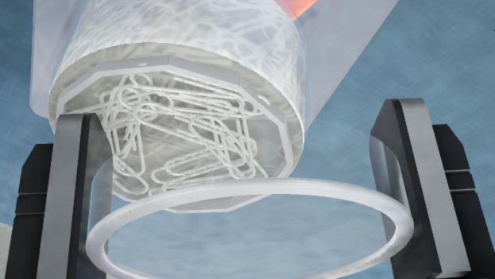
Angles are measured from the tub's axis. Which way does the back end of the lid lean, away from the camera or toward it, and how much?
Away from the camera, 8 degrees.

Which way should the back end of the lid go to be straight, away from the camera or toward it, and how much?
Toward the camera, 8 degrees.

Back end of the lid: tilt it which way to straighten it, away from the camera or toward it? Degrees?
Toward the camera, 8°

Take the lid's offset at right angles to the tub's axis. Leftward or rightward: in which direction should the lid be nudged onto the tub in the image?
Leftward

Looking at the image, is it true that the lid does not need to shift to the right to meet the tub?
Yes

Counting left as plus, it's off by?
-17.0 mm

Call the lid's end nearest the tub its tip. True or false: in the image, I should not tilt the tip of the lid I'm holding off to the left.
True

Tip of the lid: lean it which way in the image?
Right

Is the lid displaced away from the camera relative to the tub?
No

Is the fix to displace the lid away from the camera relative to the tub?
Yes

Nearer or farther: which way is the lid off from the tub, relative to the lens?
Nearer
